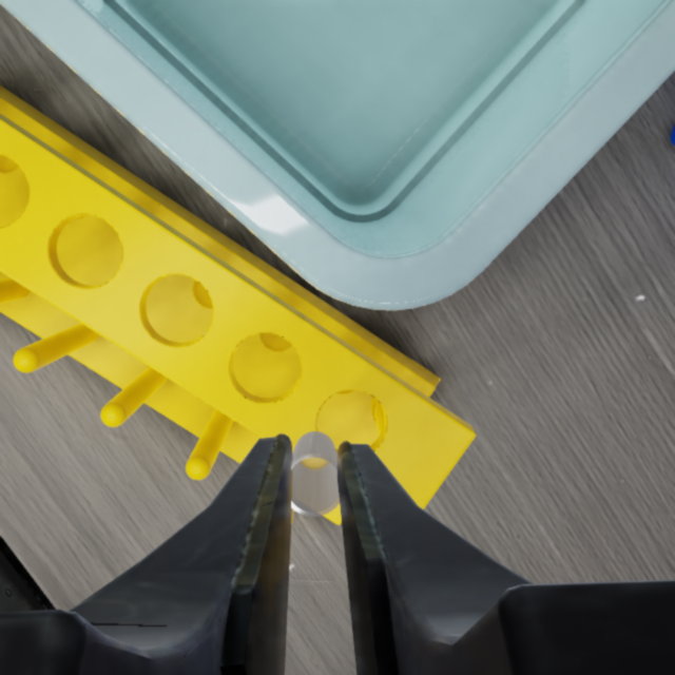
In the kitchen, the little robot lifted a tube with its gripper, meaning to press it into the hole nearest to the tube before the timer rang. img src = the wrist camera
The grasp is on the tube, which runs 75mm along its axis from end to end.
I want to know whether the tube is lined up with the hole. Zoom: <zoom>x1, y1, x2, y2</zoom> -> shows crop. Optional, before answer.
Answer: <zoom>210, 290, 480, 560</zoom>
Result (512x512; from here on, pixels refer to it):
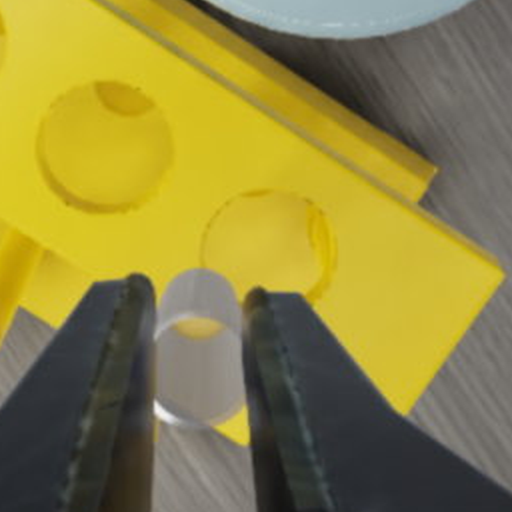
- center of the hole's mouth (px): (269, 255)
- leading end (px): (199, 303)
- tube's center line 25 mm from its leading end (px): (198, 319)
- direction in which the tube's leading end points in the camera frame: [-0.03, 0.06, 1.00]
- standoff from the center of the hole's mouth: 15.6 mm
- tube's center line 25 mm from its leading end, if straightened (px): (199, 357)
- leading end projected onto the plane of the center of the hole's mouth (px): (199, 275)

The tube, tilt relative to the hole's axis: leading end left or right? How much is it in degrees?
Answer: 1 deg left

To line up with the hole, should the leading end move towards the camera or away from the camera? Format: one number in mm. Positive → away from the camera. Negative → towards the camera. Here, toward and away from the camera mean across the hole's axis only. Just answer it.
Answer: -2.5

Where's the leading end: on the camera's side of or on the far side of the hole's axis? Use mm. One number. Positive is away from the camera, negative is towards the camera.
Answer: 2.5

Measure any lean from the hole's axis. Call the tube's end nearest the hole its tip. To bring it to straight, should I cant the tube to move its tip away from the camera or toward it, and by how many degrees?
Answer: Tip toward the camera, 12°
